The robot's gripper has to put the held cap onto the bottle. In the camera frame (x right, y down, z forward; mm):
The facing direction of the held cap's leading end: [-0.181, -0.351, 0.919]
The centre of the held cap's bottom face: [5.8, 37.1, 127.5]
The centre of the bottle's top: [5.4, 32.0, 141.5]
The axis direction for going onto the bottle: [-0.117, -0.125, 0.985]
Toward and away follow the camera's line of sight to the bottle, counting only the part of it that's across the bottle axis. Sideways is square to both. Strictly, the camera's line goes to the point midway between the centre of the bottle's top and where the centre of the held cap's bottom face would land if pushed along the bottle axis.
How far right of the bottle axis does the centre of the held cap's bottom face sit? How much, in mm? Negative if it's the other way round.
-2.4
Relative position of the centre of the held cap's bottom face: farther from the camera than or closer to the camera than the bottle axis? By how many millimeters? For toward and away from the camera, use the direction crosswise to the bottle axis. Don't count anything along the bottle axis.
Farther, 2.6 mm
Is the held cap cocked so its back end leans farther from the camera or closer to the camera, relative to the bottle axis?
Farther
